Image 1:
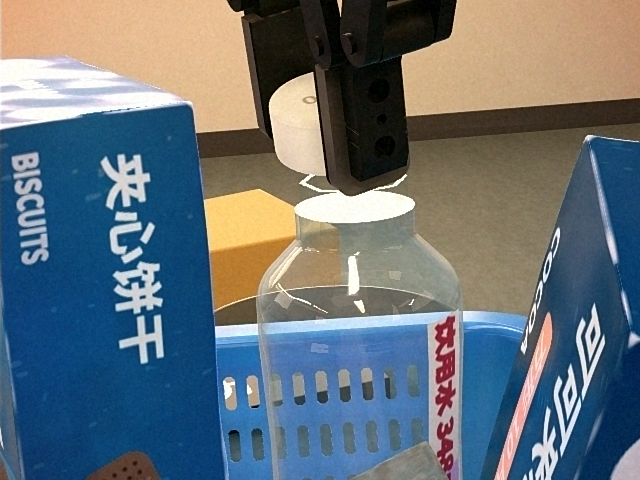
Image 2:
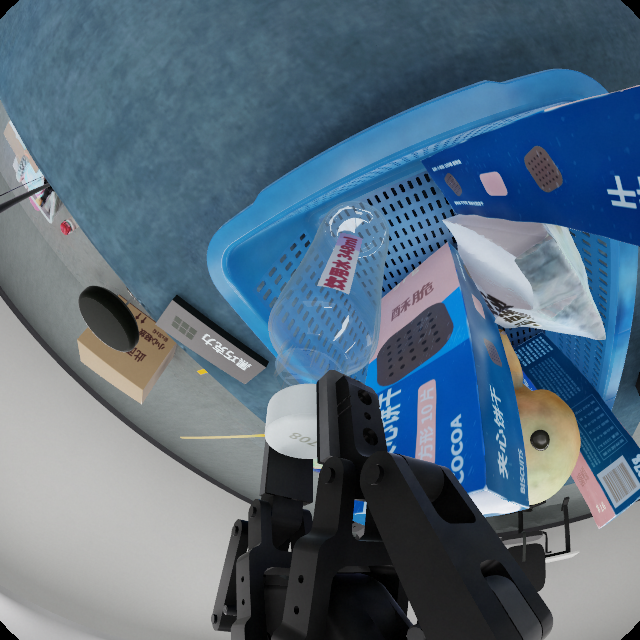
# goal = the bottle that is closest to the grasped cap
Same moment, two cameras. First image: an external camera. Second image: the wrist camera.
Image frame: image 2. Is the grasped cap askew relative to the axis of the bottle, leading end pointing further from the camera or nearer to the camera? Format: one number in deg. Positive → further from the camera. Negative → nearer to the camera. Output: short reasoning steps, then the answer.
Leading end at [309, 408]
10 mm back along its center line: [309, 427]
If it were straight, that would be at [303, 427]
The difference has a component of 1.1 px nearer to the camera
At about 1.07 px/mm, that's 1.1 / 1.07 = 1.0 mm
Its rear end leans asin(1.0 / 10) = 6° that way, so its leading end points further from the camera
Answer: 6

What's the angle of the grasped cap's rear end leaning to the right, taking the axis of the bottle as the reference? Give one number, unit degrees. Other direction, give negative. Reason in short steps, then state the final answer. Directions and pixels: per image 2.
Leading end at [309, 408]
10 mm back along its center line: [309, 427]
If it were straight, that would be at [303, 427]
The difference has a component of 5.7 px to the right
At about 2.43 px/mm, that's 5.7 / 2.43 = 2.3 mm
Its rear end leans asin(2.3 / 10) = 13° that way, so its leading end points to the left
Answer: 13
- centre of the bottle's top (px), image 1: [353, 179]
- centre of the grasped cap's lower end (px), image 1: [340, 146]
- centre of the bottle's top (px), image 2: [305, 386]
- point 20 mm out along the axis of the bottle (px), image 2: [292, 423]
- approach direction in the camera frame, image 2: [0.23, -0.65, 0.73]
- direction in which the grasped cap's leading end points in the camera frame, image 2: [-0.02, -0.62, 0.79]
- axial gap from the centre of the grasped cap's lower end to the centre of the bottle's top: 10.2 mm
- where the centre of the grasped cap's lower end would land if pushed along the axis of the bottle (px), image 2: [315, 389]
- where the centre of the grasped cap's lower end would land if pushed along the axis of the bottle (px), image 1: [342, 182]
